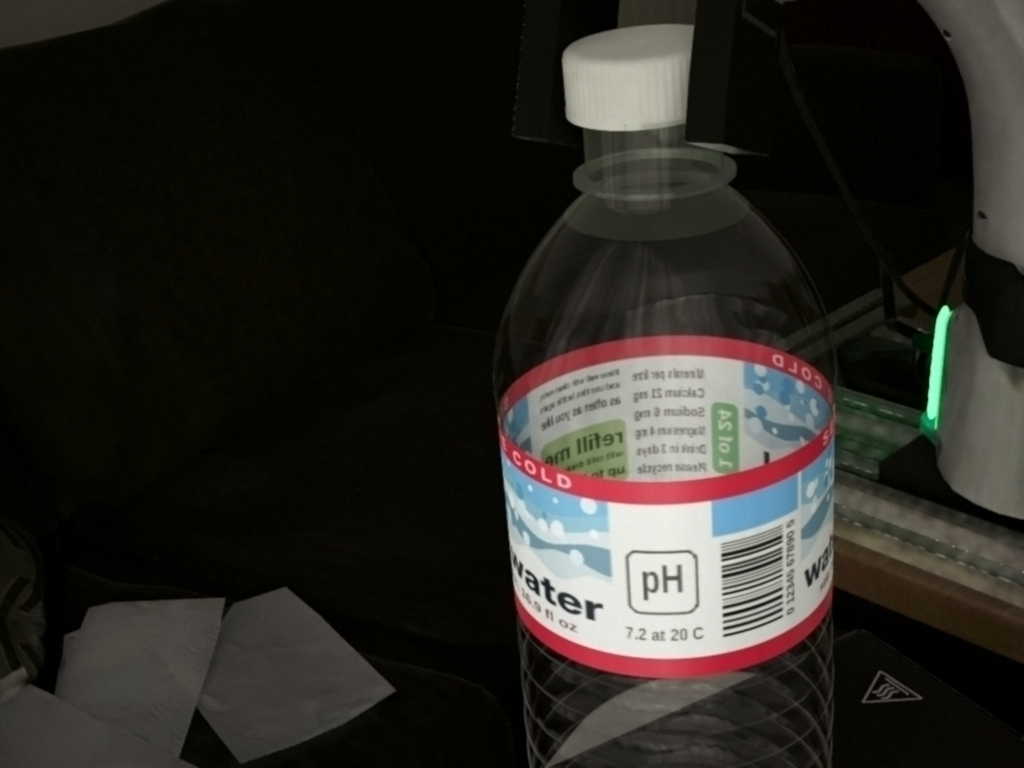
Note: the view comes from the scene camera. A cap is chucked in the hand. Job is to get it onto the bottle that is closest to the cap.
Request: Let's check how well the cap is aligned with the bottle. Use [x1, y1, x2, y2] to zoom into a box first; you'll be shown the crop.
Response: [480, 0, 800, 320]
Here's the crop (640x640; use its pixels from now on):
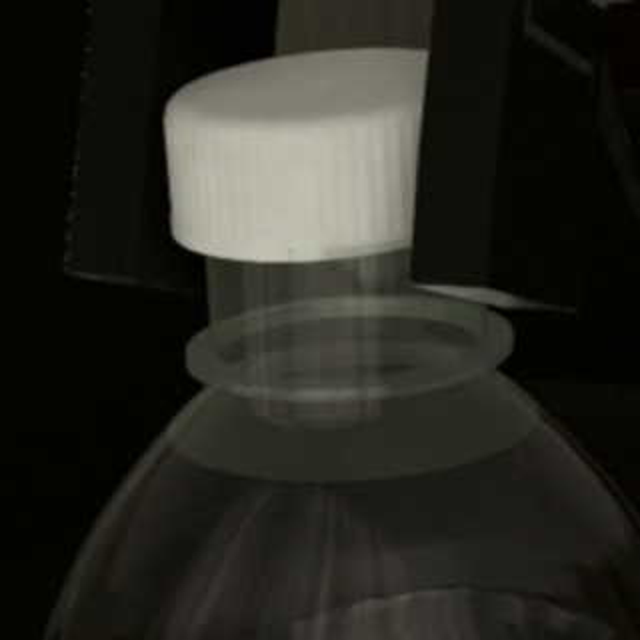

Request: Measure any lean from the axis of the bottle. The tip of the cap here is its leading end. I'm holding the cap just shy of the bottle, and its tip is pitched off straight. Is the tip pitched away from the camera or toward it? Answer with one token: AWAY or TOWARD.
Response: AWAY

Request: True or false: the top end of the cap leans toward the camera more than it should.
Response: True

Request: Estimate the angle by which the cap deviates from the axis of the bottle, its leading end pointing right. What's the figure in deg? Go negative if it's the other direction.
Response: 1

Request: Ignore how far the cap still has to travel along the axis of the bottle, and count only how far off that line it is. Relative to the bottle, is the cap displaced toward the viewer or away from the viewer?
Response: Away from the viewer

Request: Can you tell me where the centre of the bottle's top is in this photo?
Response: [348, 336]

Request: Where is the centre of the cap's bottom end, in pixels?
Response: [331, 213]

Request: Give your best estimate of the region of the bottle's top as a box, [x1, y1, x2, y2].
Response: [187, 290, 512, 386]

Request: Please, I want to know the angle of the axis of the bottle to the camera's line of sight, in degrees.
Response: 74

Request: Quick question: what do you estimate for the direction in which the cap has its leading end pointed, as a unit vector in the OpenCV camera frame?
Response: [0.12, 0.89, 0.44]

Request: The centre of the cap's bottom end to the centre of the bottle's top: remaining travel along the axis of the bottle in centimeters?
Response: 1.03 cm

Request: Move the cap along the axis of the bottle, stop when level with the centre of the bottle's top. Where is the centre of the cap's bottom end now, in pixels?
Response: [337, 329]

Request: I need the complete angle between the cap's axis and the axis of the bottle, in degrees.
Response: 2
